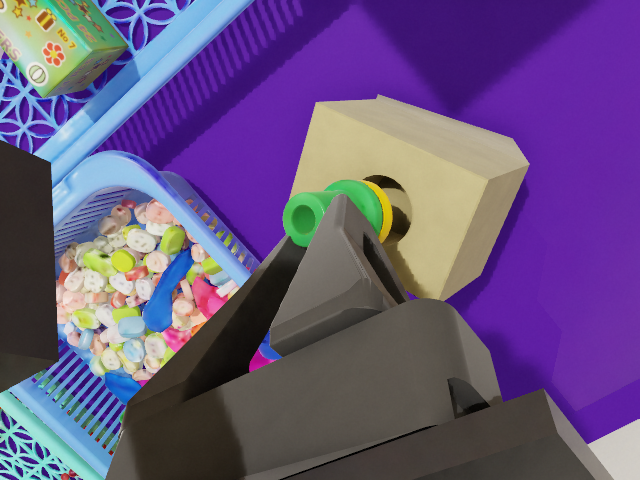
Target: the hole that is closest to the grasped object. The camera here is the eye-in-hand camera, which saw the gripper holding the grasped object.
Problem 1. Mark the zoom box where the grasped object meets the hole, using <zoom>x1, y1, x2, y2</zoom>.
<zoom>260, 100, 490, 330</zoom>
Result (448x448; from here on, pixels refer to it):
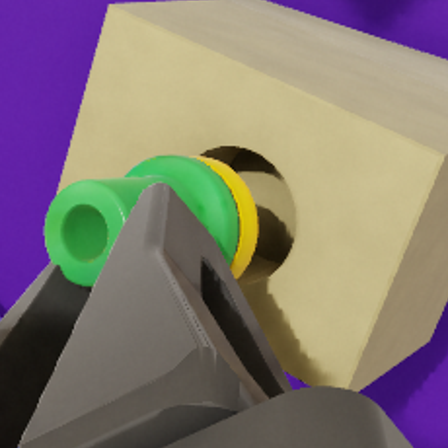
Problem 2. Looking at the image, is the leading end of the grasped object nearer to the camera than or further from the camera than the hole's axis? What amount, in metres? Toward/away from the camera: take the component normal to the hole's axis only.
0.0027 m nearer
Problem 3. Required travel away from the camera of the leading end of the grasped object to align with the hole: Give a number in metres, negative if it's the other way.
0.0027
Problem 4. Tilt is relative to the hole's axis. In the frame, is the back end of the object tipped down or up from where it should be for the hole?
up
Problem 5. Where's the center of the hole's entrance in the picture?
(232, 216)
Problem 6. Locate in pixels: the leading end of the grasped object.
(198, 225)
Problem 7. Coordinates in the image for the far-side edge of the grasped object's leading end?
(144, 244)
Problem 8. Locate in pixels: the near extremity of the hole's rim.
(292, 195)
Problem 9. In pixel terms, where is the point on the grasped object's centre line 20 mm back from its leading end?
(129, 230)
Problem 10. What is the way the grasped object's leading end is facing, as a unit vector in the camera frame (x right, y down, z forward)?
[0.58, -0.07, 0.81]
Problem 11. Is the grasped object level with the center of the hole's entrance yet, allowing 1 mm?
No
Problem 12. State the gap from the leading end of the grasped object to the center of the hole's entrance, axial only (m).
0.0158
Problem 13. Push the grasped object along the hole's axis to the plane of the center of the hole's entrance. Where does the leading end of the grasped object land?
(244, 209)
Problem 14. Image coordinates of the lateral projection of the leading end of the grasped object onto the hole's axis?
(186, 232)
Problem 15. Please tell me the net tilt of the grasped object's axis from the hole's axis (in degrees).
8
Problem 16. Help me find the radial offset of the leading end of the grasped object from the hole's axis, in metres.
0.0027
